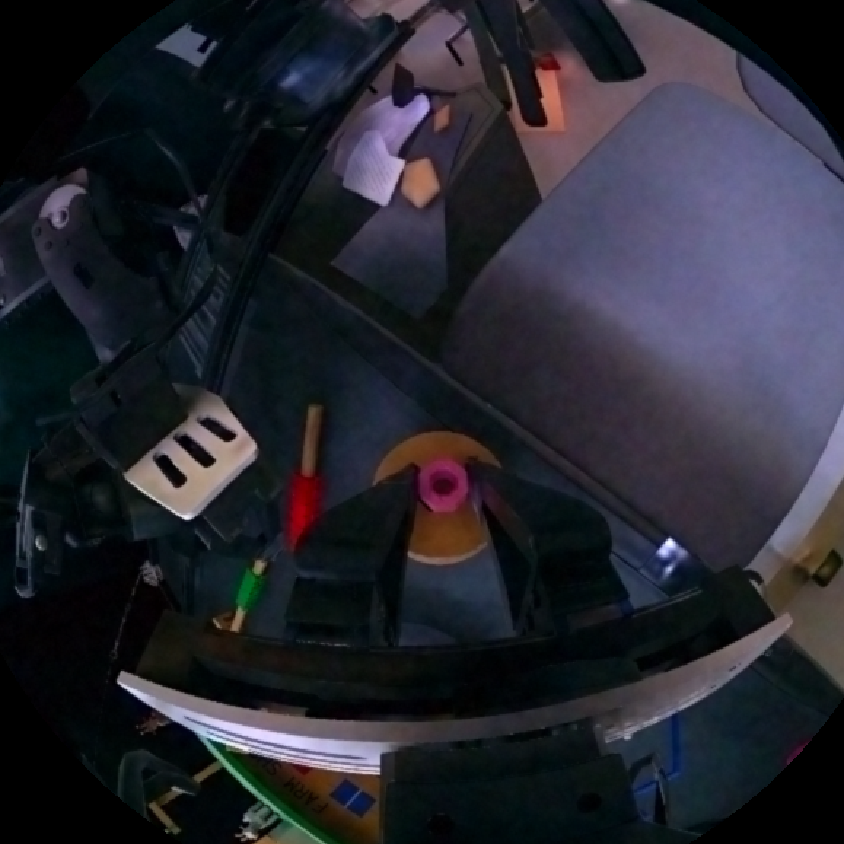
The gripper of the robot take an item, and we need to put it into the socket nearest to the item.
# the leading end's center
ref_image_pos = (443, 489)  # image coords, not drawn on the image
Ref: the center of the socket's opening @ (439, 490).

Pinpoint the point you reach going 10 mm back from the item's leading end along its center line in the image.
(443, 484)
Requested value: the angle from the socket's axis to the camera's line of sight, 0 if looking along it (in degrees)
21
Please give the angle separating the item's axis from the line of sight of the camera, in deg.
14
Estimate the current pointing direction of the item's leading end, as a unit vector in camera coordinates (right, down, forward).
[0.02, 0.43, 0.90]
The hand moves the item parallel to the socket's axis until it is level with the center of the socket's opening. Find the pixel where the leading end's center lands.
(443, 492)
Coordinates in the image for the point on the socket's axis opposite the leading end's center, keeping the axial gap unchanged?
(439, 487)
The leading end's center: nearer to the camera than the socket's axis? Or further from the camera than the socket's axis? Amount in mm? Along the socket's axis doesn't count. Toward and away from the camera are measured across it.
1.0 mm nearer
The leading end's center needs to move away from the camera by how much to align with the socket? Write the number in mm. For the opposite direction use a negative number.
1.0
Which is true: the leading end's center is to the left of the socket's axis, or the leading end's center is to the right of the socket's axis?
Right
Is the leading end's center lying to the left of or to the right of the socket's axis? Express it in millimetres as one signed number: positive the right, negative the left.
1.8
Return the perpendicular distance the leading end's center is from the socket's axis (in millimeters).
2.1
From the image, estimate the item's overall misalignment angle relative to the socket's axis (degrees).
7
